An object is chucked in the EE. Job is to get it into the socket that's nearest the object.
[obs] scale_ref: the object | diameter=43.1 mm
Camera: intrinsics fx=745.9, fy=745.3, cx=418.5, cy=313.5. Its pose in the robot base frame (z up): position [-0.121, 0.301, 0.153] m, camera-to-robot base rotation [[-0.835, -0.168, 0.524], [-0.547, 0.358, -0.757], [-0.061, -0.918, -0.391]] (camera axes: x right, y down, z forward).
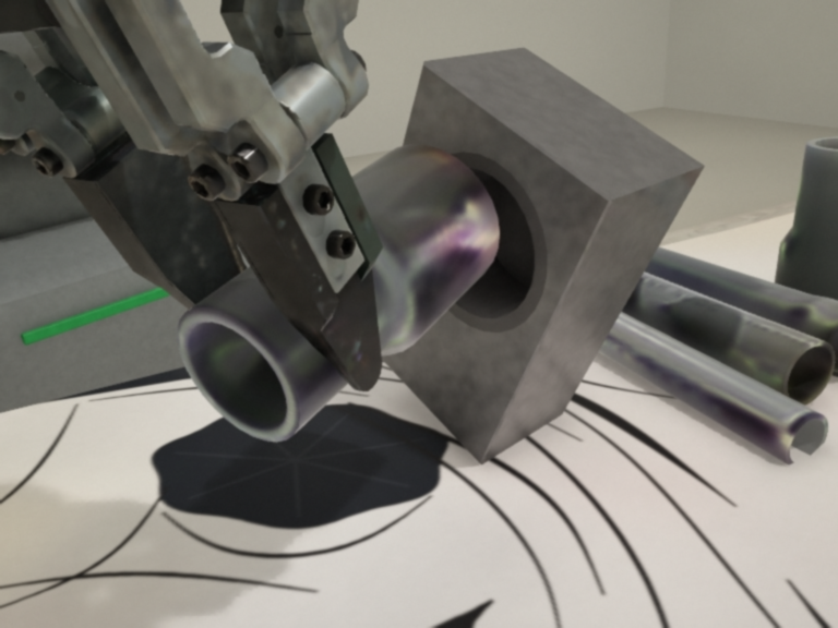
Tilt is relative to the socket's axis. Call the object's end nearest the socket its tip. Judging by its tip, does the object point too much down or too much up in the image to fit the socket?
up
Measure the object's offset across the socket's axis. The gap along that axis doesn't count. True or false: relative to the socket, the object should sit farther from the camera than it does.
True
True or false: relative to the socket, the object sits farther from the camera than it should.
False
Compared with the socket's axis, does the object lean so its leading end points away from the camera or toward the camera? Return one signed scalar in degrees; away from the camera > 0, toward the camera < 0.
9
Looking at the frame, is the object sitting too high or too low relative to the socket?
Too high
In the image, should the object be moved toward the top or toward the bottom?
Bottom
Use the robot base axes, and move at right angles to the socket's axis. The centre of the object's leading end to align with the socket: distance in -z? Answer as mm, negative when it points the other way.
12.6
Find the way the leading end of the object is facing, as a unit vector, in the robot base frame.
[-0.01, -0.98, 0.18]
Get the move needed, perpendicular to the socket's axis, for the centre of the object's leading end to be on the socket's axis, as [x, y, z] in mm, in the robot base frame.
[0.1, 0.0, -12.6]
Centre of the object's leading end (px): (431, 217)
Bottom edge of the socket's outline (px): (498, 318)
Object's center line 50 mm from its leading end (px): (320, 307)
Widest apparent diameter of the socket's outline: 154 px
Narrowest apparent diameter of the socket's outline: 106 px
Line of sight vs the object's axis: 42°
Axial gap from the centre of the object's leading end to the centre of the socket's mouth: 17.1 mm
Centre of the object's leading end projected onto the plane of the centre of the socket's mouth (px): (473, 204)
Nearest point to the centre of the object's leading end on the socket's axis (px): (433, 259)
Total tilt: 17°
